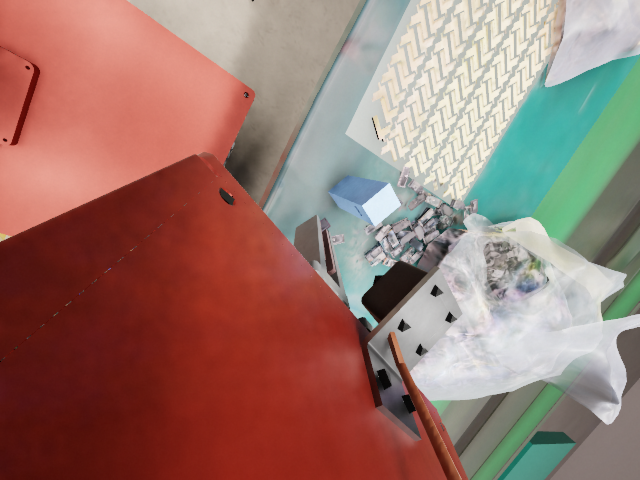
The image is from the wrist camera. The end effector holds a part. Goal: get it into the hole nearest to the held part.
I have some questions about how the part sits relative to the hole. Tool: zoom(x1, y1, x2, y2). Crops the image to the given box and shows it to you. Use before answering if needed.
zoom(300, 160, 400, 260)
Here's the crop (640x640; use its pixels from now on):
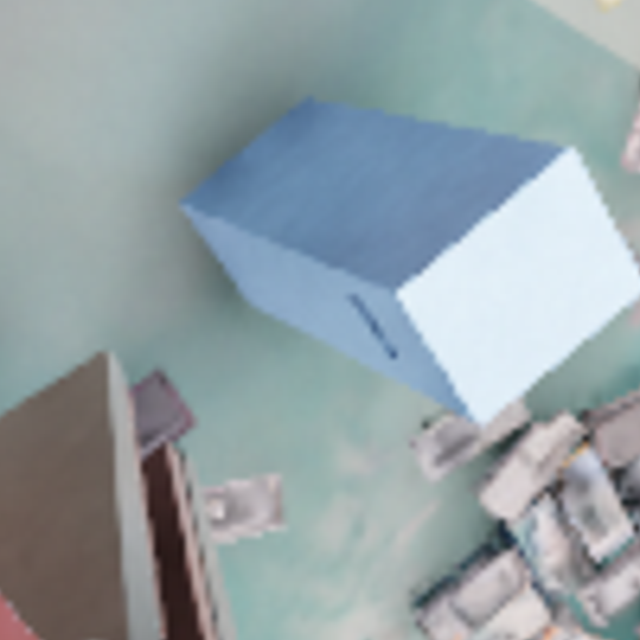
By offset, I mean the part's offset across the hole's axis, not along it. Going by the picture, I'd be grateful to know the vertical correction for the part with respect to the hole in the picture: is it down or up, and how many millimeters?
Down, 9 mm
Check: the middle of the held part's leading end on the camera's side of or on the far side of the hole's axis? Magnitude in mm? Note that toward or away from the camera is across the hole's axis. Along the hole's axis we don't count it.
Hard to tell from this view: probably between 3 mm to the camera's side and 12 mm to the far side. A closer look or another angle would help.
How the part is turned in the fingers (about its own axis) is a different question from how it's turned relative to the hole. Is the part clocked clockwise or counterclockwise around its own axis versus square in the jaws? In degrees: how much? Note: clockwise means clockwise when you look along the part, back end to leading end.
Hard to tell from this view: somewhere between 49 degrees clockwise and 8 degrees clockwise. I'd look again from closer, or from another side.
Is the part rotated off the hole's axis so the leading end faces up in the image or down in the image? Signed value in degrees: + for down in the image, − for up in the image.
+1
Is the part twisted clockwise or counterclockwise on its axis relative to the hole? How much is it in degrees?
Unclear from this view: somewhere between 51 degrees clockwise and 10 degrees clockwise. I'd look again from closer, or from another side.
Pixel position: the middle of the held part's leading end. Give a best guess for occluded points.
[179, 395]
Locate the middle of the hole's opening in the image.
[373, 325]
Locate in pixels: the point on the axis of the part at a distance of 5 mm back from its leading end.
[148, 420]
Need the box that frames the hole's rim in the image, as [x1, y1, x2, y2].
[346, 291, 399, 359]
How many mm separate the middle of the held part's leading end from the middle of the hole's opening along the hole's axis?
24 mm
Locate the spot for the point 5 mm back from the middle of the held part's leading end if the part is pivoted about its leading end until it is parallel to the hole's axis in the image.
[148, 420]
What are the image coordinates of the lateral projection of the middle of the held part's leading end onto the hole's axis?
[225, 448]
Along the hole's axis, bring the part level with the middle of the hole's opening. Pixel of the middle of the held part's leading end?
[326, 273]
